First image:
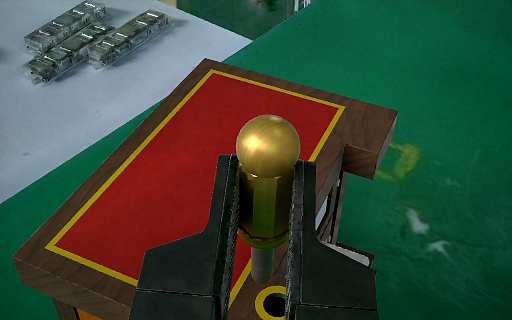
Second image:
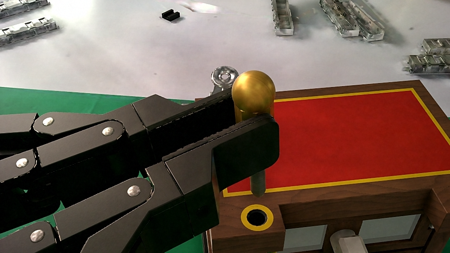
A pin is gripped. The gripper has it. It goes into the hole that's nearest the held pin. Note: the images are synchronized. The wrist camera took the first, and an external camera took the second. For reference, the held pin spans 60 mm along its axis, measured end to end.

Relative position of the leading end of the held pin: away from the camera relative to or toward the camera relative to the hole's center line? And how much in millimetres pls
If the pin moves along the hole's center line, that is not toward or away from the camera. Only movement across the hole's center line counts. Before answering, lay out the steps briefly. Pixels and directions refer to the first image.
The first image: leading end at (261, 278), hole at (277, 304)
The second image: leading end at (258, 193), hole at (257, 217)
Let g be the gap along the axis, d the offset away from the first image's camera, and s the offset to the right in the first image
s ≈ -5.1 mm
In the first image it looks 6.8 mm out along the axis: 0.56 g + 0.82 d + 0.02 s = 6.8
In the second image it looks -0.1 mm across the axis (right is positive): 0.83 d + 0.56 s = -0.1
Solving: g = 7.5 mm, d = 3.3 mm
Answer: 3.3 mm away
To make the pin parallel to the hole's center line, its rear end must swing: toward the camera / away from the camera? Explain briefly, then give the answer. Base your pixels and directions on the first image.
Leading end at (261, 278)
50 mm back along its center line: (267, 156)
If it were straight, that would be at (267, 143)
The difference has a component of 12.6 px toward the camera
At about 2.95 px/mm, that's 12.6 / 2.95 = 4.3 mm
Its rear end leans asin(4.3 / 50) = 5° that way, so its leading end points away from the camera
Answer: away
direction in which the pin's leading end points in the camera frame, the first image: [-0.02, 0.68, 0.73]
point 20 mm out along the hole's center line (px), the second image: (259, 184)
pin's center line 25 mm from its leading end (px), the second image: (256, 151)
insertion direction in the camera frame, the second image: [0.01, 0.74, 0.67]
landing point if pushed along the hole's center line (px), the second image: (257, 205)
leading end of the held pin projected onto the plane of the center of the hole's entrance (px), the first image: (260, 293)
